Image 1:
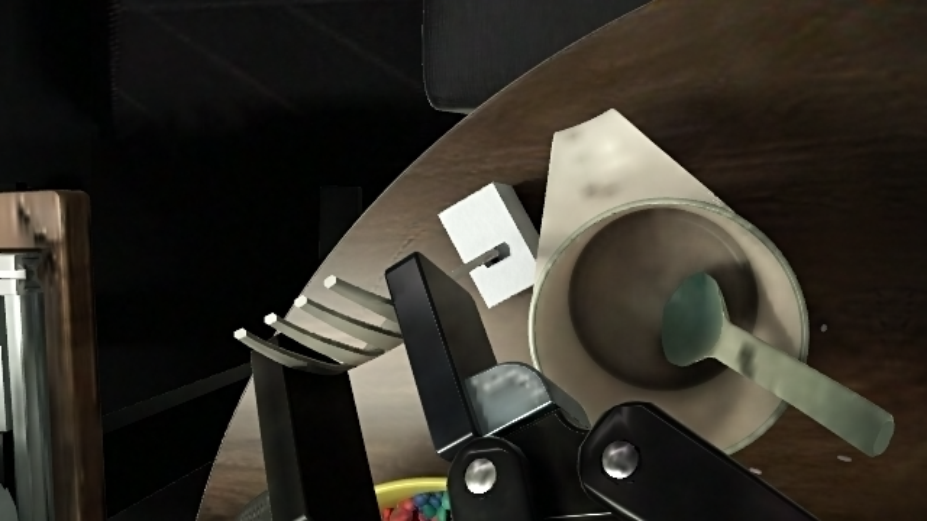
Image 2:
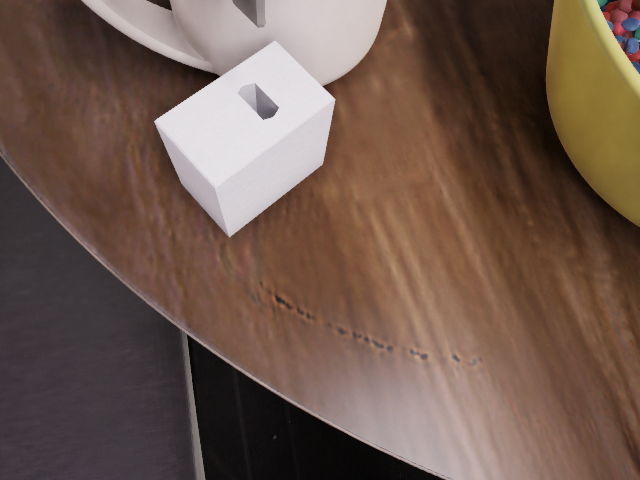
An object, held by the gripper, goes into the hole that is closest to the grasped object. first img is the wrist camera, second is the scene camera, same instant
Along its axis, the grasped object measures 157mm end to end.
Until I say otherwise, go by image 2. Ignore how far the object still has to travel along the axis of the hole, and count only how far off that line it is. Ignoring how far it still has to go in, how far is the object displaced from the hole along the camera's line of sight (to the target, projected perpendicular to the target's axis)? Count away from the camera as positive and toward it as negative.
+3 mm

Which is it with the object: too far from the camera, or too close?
Too far from the camera, 3 mm.

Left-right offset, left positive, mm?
1 mm
